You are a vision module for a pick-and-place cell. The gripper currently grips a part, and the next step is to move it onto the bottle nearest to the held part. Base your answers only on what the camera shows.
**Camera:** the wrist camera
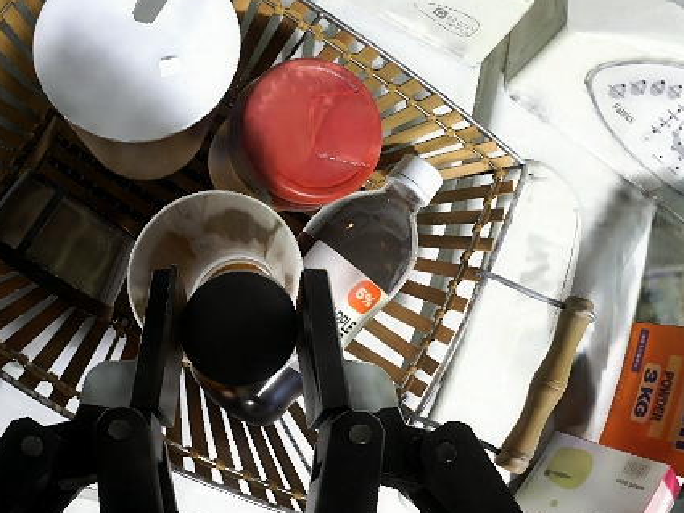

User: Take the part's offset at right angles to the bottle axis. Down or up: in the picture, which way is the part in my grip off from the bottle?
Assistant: down

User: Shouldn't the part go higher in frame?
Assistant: Yes

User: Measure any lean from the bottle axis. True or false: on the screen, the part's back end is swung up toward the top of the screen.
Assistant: True

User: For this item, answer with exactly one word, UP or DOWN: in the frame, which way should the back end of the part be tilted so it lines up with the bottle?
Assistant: DOWN

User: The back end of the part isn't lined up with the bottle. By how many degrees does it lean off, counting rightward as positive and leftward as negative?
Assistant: -13°

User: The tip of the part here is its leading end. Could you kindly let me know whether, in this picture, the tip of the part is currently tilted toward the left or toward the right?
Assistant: The tip is tilted toward the right.

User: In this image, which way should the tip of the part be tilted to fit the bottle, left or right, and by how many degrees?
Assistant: Left, 13 degrees
